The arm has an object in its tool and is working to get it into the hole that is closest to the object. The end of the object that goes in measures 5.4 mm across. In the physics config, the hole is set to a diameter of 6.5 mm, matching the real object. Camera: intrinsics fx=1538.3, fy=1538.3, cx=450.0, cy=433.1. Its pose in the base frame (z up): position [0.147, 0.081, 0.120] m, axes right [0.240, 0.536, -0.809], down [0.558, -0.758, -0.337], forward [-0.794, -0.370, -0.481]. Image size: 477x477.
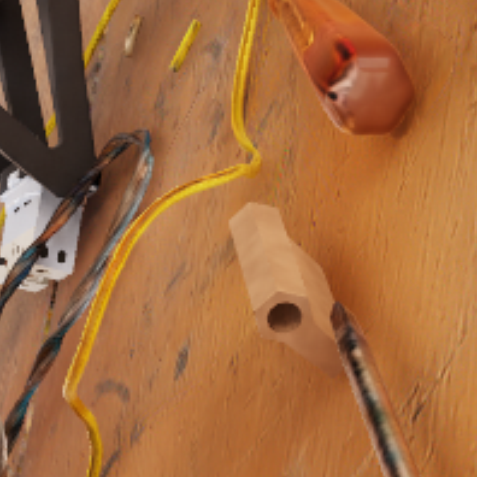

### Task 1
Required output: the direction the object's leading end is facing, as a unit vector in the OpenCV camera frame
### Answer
[-0.25, -0.57, 0.78]
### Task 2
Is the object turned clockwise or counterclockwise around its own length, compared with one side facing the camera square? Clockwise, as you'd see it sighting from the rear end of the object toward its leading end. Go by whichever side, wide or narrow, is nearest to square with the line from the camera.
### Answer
Counterclockwise
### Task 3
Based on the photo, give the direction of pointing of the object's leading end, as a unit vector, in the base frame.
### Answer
[-1.00, 0.01, 0.02]
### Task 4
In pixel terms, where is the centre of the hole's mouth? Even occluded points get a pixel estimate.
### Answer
(284, 317)
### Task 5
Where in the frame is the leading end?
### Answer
(336, 303)
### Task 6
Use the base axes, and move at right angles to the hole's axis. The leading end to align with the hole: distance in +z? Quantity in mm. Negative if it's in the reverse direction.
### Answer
7.0
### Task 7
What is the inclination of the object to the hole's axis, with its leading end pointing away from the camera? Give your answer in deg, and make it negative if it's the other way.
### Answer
-1
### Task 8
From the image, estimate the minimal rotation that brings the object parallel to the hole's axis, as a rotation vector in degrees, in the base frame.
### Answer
[0, -1, 0]
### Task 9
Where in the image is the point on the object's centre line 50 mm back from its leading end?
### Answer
(398, 462)
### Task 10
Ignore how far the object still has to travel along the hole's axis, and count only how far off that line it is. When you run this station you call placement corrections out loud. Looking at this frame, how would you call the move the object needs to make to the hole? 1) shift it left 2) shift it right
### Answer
1
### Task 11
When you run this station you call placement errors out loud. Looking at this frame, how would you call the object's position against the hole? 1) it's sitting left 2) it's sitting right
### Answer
2
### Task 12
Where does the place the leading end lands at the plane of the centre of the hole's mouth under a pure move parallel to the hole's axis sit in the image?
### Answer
(336, 301)
